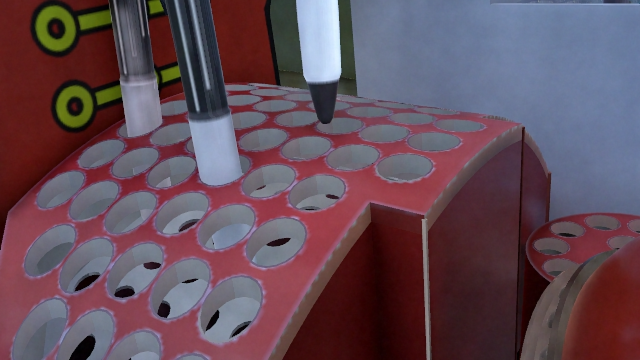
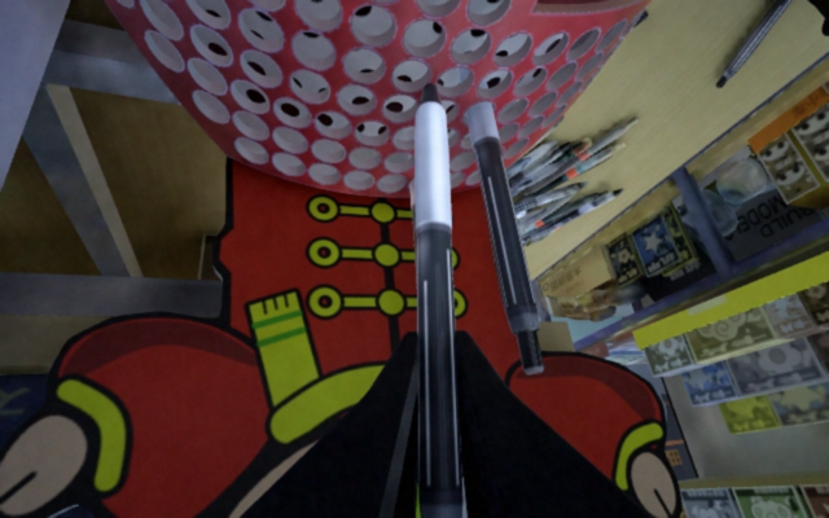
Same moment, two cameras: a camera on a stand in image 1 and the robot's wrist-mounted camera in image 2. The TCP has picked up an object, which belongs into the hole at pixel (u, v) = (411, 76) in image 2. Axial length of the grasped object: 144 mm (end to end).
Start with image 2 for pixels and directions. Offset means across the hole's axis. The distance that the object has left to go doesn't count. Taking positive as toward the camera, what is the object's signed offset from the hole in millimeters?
-3 mm
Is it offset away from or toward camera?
Away
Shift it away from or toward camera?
Toward
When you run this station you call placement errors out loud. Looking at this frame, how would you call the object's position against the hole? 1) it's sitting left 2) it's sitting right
2
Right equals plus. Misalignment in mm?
6 mm
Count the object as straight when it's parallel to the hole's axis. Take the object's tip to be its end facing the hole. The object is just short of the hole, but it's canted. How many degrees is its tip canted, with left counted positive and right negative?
-6.3°
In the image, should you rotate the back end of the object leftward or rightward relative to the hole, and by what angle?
Rightward, 6.3°
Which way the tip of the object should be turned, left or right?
It should be turned to the left.
